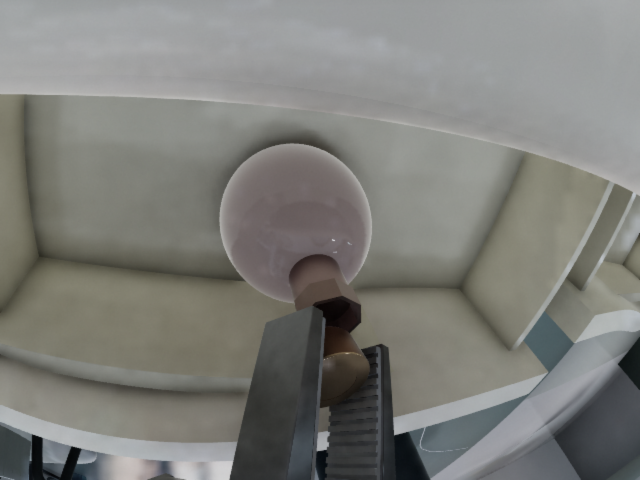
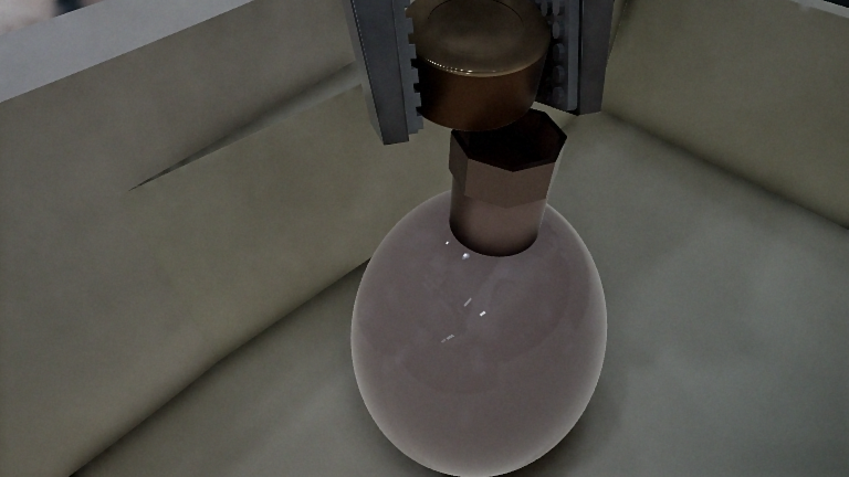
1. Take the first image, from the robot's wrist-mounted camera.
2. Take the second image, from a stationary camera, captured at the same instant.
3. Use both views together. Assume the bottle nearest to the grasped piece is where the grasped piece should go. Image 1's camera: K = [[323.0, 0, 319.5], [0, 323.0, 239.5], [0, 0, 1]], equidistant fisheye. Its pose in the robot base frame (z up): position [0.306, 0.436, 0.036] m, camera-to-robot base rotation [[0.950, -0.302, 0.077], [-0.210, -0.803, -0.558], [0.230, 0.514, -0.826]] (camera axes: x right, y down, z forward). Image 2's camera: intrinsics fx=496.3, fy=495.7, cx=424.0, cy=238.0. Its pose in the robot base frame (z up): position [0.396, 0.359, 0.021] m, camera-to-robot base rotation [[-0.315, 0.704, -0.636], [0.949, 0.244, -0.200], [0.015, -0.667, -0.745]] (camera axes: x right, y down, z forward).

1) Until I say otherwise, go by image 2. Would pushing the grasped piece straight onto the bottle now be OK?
No. Swing the grasped piece's back end 8.0° to the far side, pivoting on its leading end. Move the grasped piece 10 mm right and 10 mm to the near side. Then push it straight on.
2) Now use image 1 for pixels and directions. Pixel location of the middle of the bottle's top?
(331, 321)
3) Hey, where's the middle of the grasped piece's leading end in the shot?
(317, 355)
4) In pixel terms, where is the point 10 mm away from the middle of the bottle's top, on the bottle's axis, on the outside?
(338, 342)
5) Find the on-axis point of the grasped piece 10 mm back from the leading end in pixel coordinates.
(327, 374)
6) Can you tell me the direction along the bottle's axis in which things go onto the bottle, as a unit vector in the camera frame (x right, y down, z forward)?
[-0.23, -0.51, 0.83]
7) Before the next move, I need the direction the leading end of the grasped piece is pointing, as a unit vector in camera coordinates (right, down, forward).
[-0.34, -0.43, 0.84]
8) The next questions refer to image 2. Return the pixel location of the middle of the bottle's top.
(509, 134)
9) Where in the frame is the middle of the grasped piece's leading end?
(468, 85)
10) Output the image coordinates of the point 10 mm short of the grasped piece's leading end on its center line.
(473, 44)
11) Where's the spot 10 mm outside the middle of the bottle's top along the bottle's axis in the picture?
(516, 91)
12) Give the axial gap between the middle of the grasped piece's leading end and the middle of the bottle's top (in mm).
4 mm
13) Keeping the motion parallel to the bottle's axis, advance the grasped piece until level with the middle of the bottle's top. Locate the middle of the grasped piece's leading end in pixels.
(466, 101)
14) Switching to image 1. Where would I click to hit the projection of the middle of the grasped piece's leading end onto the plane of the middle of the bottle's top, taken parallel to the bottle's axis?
(315, 347)
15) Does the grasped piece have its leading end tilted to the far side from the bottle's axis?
Yes
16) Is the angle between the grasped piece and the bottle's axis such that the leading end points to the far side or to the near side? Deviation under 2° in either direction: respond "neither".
Far side
